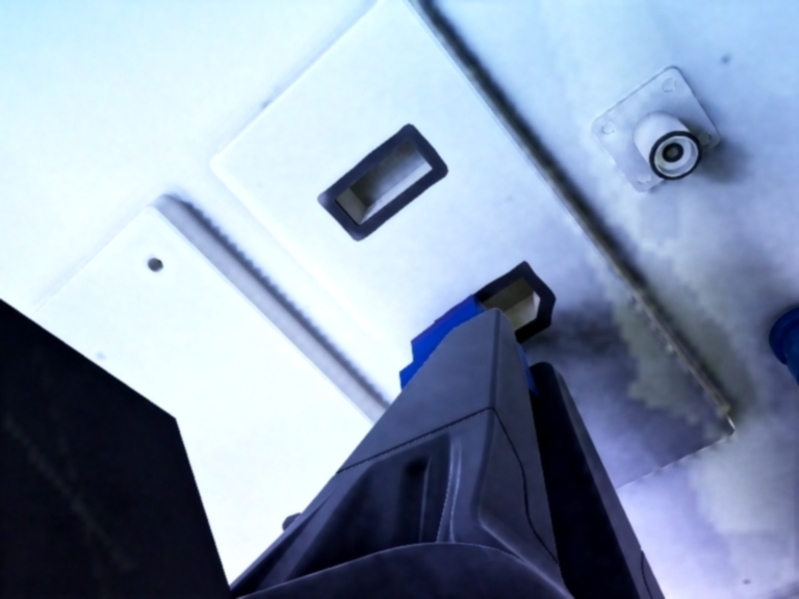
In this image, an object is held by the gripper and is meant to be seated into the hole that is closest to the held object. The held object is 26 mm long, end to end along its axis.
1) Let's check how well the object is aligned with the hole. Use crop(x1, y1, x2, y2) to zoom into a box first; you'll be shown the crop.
crop(260, 180, 580, 500)
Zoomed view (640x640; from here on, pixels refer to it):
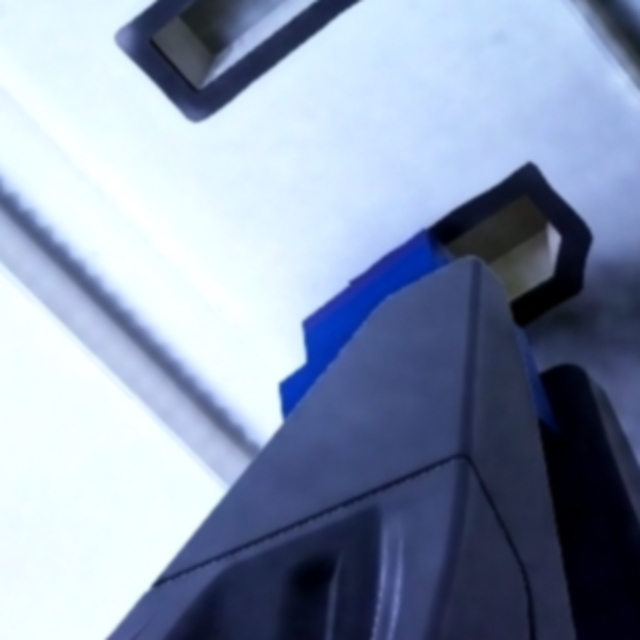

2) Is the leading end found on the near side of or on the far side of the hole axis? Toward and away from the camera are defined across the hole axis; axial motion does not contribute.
far side

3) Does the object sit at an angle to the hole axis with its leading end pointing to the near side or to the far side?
near side

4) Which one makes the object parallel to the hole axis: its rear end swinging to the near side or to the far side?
near side

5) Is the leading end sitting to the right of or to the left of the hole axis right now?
left

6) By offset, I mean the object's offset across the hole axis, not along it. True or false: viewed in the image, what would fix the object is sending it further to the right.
True

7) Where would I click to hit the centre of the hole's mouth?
(480, 274)

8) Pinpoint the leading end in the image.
(386, 298)

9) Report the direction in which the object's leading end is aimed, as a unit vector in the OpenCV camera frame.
[-0.06, -0.54, 0.84]

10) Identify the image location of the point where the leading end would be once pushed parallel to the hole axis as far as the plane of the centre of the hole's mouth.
(388, 283)

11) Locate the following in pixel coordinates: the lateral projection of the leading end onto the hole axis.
(481, 290)
